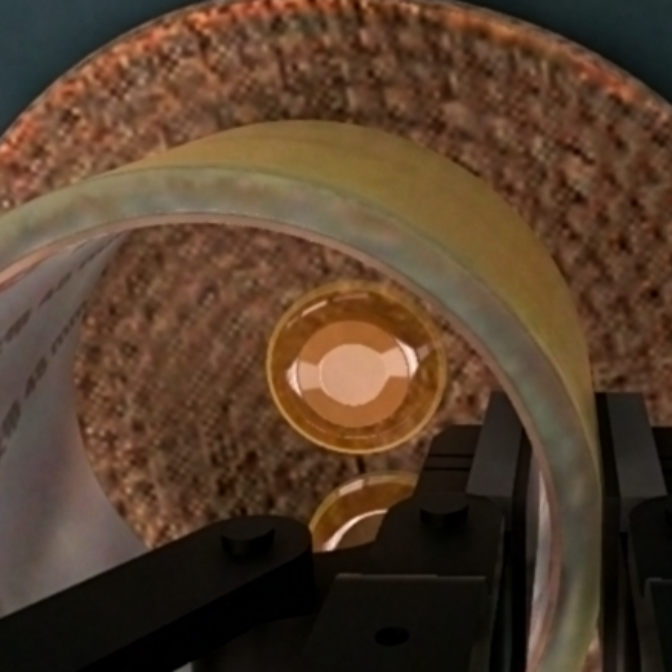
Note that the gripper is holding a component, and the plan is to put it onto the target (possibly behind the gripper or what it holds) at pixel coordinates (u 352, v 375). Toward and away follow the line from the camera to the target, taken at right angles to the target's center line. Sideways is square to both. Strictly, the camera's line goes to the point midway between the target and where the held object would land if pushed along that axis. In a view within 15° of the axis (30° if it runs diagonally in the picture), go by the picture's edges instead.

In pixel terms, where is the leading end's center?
(314, 397)
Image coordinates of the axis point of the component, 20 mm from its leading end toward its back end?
(284, 444)
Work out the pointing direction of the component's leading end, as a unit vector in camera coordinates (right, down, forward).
[0.00, -0.19, 0.98]
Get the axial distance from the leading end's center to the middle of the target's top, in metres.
0.006
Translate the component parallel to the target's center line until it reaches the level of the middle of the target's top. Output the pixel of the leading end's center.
(322, 384)
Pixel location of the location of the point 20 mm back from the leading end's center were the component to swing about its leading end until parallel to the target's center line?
(284, 444)
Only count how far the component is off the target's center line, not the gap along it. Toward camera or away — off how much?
4 mm away from the camera.
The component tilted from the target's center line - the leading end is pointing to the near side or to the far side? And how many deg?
0°
